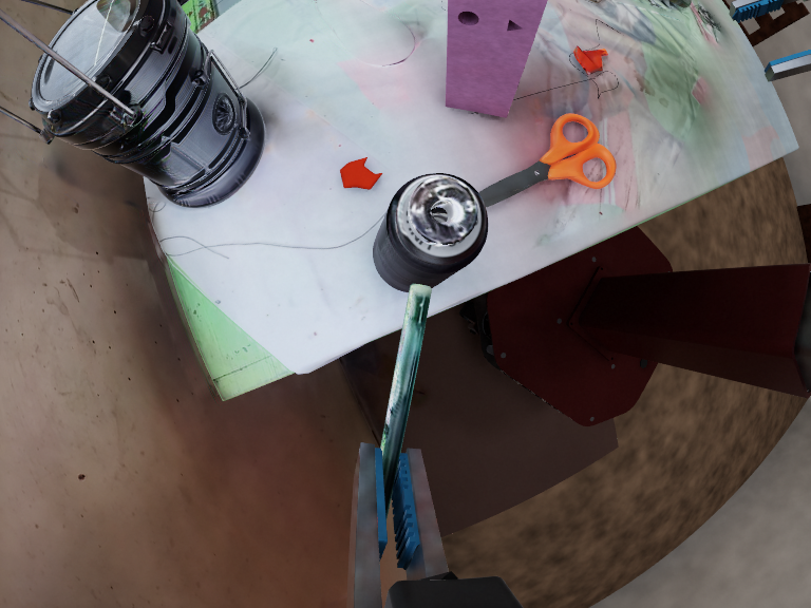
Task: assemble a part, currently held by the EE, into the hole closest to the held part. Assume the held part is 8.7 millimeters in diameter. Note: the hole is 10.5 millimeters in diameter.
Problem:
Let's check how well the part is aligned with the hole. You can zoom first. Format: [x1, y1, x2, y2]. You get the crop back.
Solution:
[250, 0, 700, 450]
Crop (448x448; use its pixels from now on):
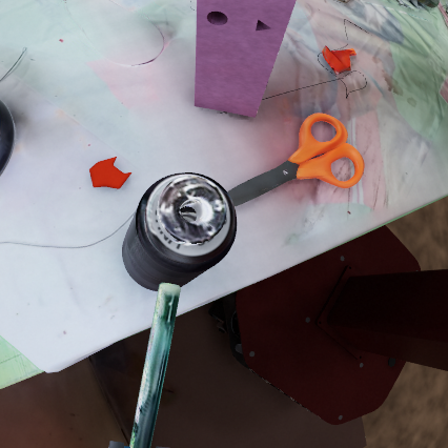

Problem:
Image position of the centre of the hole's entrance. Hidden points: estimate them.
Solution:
(217,18)

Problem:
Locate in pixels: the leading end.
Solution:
(170,284)

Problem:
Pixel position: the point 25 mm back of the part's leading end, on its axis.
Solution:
(159,346)

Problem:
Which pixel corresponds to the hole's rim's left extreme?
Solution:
(206,16)

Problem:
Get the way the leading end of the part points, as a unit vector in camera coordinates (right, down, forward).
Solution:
[0.18, -0.98, -0.01]

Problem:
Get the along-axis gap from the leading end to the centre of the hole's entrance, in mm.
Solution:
137.7 mm

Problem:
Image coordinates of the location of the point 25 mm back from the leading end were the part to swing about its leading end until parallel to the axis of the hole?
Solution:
(158,346)

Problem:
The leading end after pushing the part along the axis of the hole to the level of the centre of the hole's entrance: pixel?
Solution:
(218,22)

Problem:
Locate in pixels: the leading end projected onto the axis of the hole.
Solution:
(168,283)

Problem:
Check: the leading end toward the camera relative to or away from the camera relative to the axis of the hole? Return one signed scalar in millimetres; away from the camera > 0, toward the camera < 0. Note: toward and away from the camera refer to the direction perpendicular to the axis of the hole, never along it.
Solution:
2.7

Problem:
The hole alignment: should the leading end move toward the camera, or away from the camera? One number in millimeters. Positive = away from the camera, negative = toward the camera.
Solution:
-2.7

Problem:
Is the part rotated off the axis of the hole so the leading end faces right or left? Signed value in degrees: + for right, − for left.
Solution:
-1

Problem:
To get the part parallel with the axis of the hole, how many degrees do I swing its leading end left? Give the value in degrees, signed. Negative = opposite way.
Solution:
-1

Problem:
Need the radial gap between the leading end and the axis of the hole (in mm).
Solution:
2.8 mm
